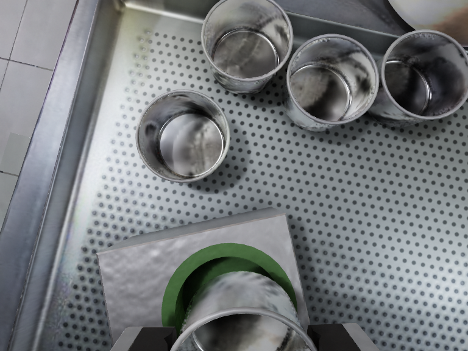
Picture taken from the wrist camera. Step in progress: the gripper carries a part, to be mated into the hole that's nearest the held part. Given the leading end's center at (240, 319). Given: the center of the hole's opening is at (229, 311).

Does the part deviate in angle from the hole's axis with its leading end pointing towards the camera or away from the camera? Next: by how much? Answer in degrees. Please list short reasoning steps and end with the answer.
Leading end at (240, 319)
10 mm back along its center line: (241, 341)
If it were straight, that would be at (241, 335)
The difference has a component of 6.5 px away from the camera
At about 3.23 px/mm, that's 6.5 / 3.23 = 2.0 mm
Its back end leans asin(2.0 / 10) = 12° that way, so its leading end points towards the camera
So: 12° towards
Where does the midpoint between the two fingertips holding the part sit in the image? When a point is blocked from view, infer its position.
(241, 344)
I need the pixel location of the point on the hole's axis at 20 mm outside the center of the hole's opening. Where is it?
(229, 343)
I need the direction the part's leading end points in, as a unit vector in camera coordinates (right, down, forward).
[-0.01, -0.15, 0.99]
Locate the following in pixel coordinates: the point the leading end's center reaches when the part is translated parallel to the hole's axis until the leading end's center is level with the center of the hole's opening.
(240, 311)
